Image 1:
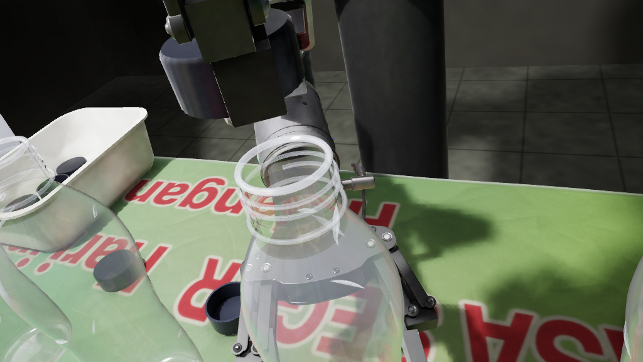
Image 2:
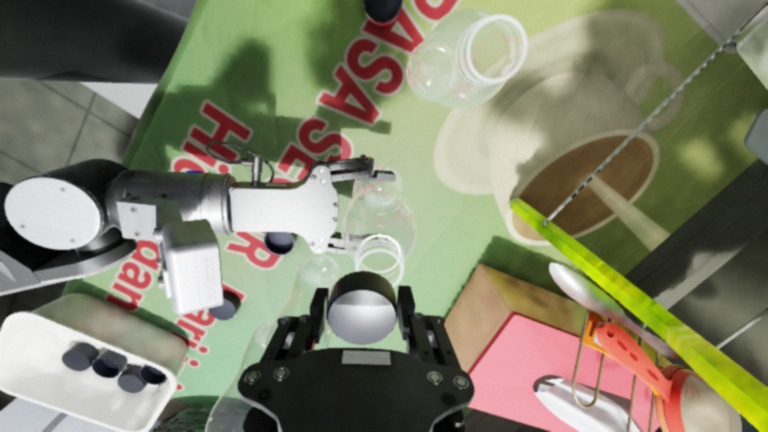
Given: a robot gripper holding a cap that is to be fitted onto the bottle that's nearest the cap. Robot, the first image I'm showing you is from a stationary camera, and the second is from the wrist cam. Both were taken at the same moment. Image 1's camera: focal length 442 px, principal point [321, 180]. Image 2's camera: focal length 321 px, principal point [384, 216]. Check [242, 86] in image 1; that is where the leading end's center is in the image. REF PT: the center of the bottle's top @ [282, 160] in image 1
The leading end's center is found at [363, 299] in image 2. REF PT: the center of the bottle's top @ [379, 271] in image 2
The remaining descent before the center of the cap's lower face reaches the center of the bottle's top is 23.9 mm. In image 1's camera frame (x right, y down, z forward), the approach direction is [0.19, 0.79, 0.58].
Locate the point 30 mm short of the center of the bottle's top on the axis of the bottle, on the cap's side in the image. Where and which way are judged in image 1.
[257, 75]

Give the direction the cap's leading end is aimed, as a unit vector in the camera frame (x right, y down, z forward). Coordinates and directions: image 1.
[0.20, 0.78, 0.59]

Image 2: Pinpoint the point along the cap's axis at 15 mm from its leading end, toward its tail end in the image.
[362, 315]

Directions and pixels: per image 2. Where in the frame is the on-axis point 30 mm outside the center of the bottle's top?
[380, 297]

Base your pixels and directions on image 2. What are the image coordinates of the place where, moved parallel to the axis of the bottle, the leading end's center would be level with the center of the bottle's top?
[364, 278]

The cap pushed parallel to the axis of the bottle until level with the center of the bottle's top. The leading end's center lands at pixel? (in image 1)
[263, 149]

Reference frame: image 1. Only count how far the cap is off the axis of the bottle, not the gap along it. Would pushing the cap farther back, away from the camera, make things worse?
Yes

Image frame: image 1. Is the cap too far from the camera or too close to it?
Too far from the camera, by 10.4 mm.

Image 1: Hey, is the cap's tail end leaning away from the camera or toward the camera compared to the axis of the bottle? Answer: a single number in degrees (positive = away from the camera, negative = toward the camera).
-0.4

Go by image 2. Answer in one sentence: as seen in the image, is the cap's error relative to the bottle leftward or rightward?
Its error is leftward.

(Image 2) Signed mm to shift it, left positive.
-10.3 mm

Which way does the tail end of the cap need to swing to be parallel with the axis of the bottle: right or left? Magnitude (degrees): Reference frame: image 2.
left, 0.4 degrees
